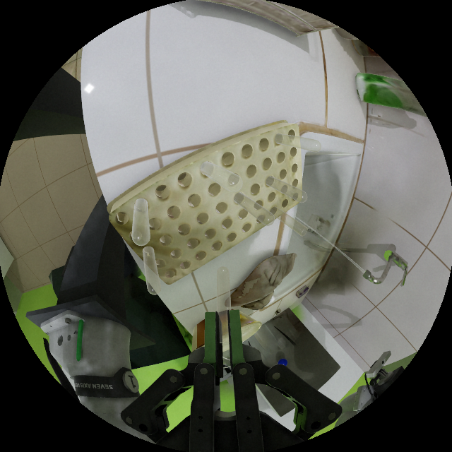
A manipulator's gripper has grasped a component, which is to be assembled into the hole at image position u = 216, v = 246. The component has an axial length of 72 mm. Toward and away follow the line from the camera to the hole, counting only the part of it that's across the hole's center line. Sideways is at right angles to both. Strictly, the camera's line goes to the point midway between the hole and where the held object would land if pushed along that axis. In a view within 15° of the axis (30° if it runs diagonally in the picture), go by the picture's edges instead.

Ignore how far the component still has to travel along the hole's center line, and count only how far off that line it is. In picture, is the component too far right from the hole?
No
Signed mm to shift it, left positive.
-6 mm
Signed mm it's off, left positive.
6 mm
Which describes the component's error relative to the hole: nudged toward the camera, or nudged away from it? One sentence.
It's nudged toward the camera.
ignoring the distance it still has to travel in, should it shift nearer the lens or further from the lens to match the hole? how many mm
further from the lens, 8 mm
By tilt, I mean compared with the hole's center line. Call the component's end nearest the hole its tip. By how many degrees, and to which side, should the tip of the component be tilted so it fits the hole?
24° to the left
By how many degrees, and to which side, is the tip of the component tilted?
24° to the right
